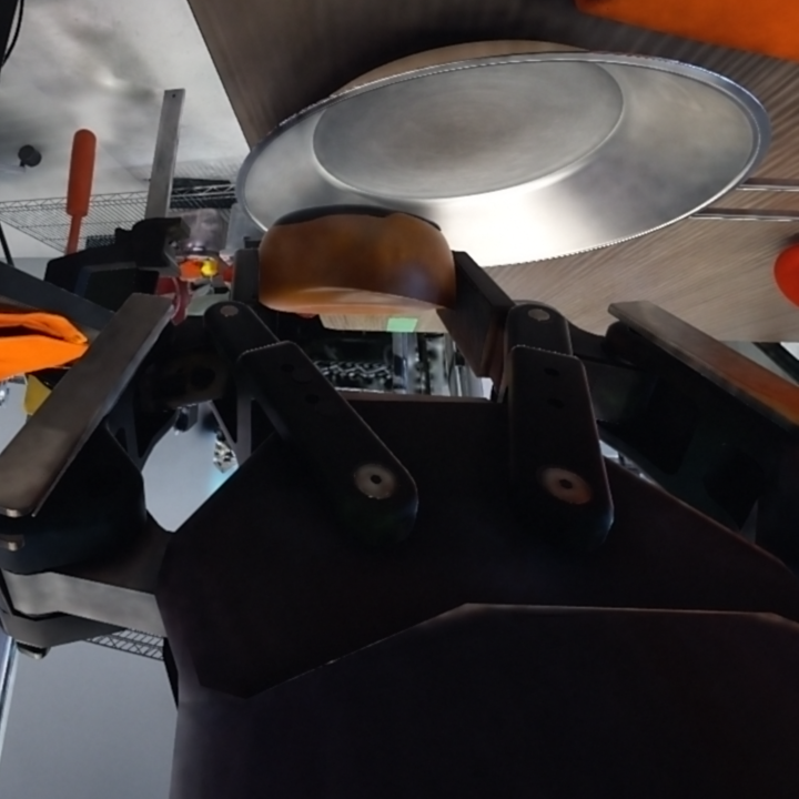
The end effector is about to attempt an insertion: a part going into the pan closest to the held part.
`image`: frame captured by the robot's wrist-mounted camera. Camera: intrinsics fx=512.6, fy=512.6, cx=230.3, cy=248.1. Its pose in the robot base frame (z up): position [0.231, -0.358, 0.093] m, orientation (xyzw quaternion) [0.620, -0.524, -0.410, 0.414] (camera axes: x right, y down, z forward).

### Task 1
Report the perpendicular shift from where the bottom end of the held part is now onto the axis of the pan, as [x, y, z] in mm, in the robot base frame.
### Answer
[10.5, -29.0, 0.0]
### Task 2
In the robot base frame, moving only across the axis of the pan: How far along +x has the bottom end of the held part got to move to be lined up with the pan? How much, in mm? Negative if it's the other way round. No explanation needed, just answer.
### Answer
10.5
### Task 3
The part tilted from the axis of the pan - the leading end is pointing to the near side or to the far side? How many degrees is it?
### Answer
7° to the near side
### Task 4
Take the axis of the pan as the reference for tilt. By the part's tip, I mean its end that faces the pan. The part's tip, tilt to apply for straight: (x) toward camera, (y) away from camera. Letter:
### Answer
y
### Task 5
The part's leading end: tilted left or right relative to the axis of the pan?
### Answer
right
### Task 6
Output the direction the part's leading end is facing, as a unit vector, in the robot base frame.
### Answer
[0.13, 0.03, -0.99]
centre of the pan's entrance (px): (455, 203)
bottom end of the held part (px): (353, 220)
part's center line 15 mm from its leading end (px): (352, 266)
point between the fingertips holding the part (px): (345, 272)
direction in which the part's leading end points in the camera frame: [0.06, -0.98, 0.19]
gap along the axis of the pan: 4.9 mm
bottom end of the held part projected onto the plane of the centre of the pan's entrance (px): (353, 206)
